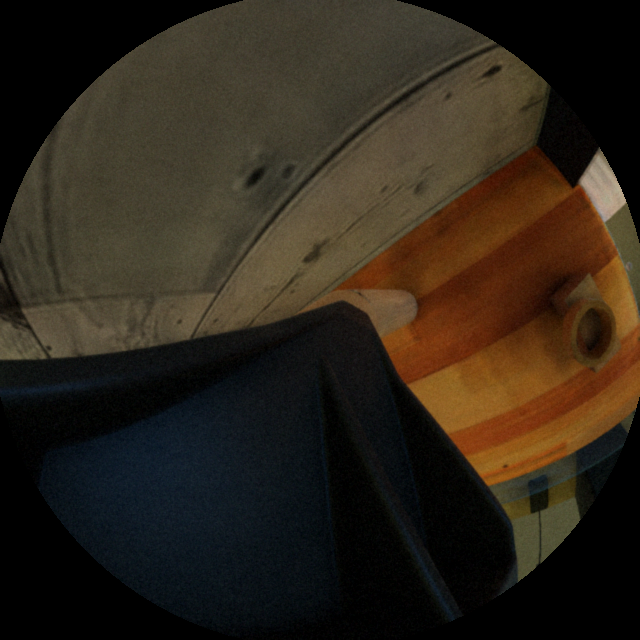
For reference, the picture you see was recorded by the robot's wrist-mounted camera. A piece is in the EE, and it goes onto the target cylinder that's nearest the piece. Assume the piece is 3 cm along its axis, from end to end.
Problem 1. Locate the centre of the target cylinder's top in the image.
[347, 320]

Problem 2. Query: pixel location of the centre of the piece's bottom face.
[345, 322]

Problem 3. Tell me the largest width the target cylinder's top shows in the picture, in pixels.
63

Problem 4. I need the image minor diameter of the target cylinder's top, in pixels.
54

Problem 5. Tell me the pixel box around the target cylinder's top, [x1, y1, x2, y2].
[321, 289, 376, 351]

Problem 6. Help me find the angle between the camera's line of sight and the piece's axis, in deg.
28

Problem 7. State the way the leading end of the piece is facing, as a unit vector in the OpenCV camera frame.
[0.42, -0.34, 0.84]

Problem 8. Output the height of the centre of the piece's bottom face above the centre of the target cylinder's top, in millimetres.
7

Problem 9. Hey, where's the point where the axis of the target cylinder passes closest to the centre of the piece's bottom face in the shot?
[338, 322]

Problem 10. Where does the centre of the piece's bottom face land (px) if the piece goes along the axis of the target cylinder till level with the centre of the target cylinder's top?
[353, 320]

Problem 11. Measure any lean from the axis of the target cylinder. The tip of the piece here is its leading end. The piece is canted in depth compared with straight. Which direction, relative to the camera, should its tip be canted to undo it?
Toward the camera

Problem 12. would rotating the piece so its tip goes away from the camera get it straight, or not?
no

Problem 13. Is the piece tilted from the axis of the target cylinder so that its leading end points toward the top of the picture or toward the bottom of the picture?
up

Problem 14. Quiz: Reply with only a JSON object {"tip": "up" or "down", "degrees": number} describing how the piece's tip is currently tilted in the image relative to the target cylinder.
{"tip": "up", "degrees": 15}

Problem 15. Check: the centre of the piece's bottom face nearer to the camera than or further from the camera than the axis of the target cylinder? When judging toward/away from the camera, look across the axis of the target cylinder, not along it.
nearer

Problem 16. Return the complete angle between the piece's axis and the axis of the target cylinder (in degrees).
16
